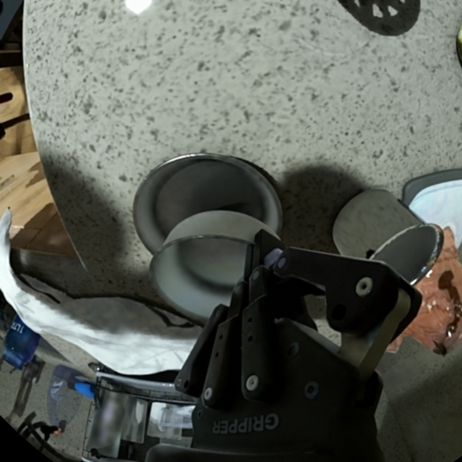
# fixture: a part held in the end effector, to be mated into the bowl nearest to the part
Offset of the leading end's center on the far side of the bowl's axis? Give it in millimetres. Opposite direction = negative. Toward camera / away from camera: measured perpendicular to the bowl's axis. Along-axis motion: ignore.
18.1

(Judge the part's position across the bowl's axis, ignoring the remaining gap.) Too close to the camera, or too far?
Too far.

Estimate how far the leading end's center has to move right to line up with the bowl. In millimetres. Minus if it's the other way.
-18.6

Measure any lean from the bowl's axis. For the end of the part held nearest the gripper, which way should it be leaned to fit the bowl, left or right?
right

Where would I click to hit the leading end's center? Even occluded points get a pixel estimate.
[226, 253]

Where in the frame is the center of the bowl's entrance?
[206, 227]

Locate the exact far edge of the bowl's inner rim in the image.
[206, 275]

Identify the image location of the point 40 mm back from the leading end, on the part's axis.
[221, 289]

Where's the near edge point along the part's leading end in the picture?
[229, 210]

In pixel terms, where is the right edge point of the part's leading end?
[278, 258]

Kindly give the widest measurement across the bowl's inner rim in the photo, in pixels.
143 px

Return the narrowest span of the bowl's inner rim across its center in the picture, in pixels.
117 px

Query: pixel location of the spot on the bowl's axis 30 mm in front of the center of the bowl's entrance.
[203, 250]

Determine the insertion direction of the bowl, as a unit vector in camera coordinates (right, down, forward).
[-0.10, -0.43, 0.90]

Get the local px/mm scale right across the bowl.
1.1

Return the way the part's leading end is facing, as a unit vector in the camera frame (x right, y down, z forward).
[0.02, -0.45, 0.89]

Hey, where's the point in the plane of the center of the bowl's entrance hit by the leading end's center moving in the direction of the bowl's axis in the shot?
[226, 244]

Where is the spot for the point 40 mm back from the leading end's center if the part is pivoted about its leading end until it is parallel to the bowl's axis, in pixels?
[227, 288]

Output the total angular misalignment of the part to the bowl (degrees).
7.1 degrees
